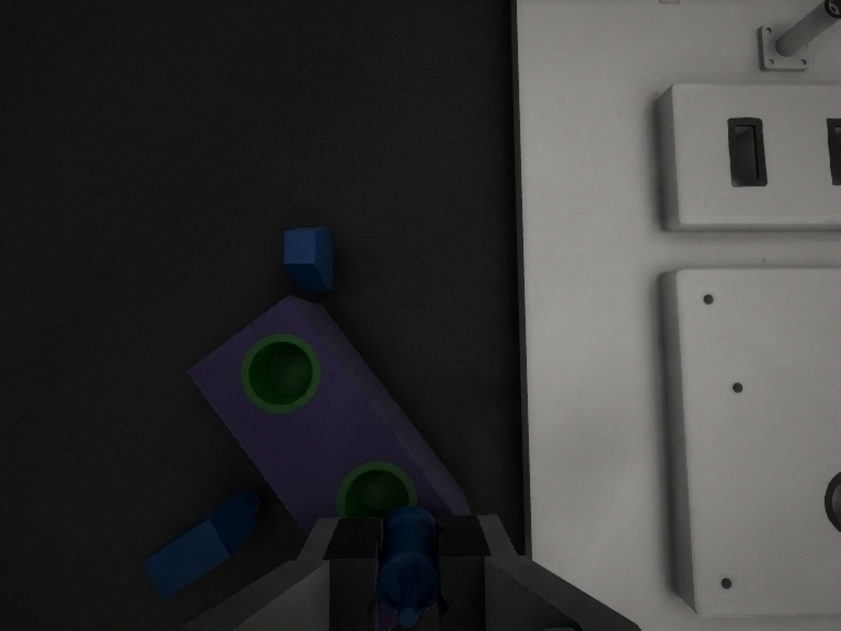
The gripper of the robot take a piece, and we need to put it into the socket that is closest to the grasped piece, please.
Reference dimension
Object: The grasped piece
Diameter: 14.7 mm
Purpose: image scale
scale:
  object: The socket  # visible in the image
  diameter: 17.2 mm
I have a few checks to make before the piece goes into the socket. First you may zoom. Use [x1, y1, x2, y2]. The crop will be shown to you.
[240, 361, 510, 631]
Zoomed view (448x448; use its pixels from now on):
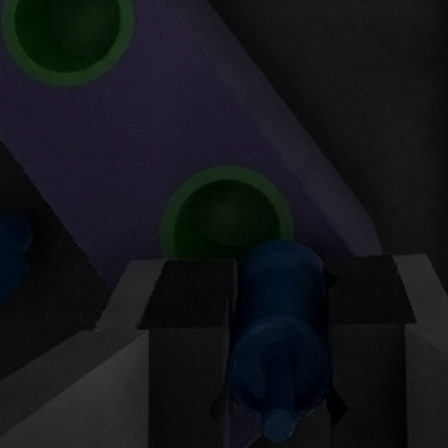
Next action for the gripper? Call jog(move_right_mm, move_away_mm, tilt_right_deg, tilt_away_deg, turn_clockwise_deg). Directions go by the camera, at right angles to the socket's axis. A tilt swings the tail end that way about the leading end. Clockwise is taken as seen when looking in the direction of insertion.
jog(-9.3, -3.8, -1, -6, 0)
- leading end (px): (281, 285)
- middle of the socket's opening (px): (227, 234)
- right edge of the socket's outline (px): (280, 240)
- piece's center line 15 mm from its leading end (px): (279, 370)
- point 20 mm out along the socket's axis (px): (208, 315)
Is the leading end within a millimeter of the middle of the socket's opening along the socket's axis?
no
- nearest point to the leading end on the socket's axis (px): (222, 252)
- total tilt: 5.6 deg
